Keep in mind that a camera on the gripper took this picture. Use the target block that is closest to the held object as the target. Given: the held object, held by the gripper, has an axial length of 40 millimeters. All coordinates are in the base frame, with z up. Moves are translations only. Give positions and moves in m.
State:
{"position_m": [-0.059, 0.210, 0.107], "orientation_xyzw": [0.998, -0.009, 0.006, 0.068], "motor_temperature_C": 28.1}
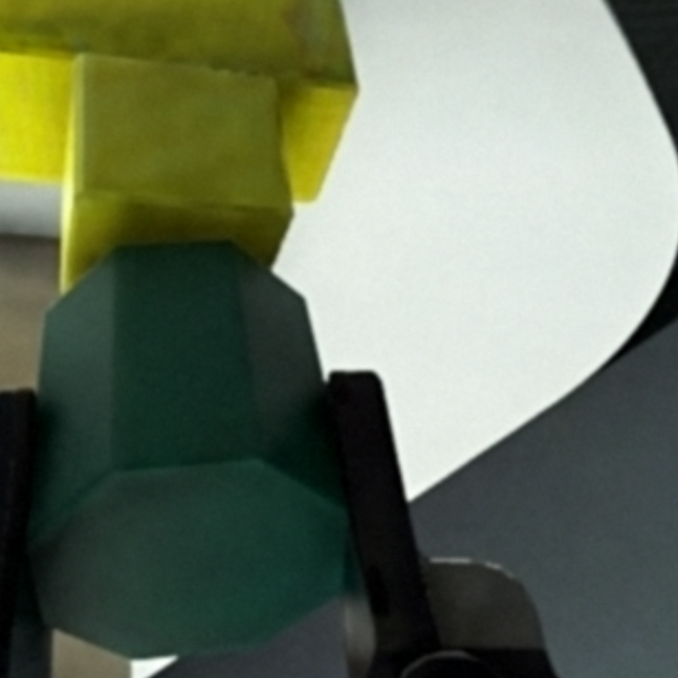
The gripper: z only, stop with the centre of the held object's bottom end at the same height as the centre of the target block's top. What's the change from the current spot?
[0.000, 0.000, -0.009]

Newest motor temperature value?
28.1 C
